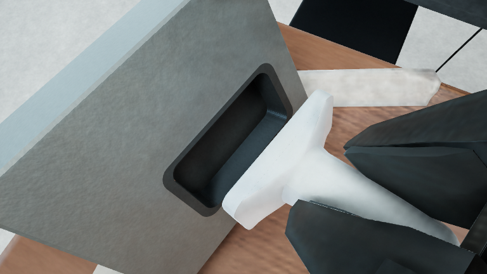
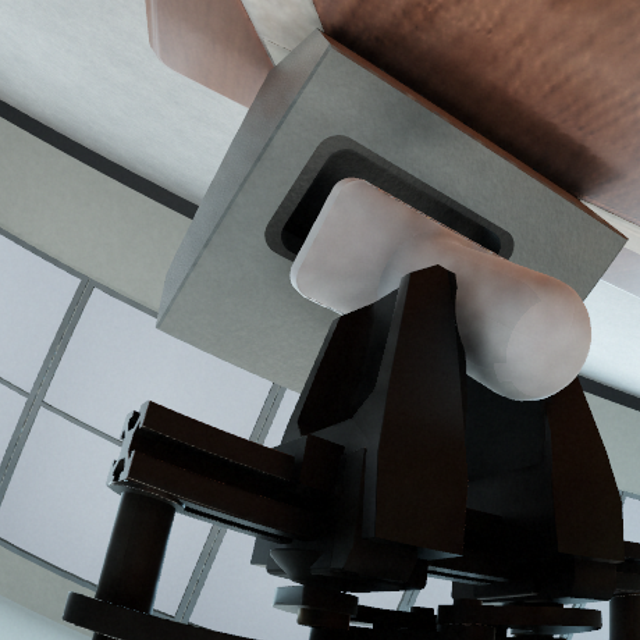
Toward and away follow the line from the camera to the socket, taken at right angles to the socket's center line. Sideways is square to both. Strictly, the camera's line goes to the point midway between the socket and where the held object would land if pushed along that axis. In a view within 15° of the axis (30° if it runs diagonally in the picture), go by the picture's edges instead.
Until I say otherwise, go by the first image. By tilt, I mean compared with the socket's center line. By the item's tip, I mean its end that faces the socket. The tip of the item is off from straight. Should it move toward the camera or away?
away
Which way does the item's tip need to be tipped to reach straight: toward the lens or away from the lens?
Away from the lens, by 16°.
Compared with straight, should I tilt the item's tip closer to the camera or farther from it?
Farther from the camera.
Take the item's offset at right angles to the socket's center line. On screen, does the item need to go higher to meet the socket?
No
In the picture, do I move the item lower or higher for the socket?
Move it lower in the picture.
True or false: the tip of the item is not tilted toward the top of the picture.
False
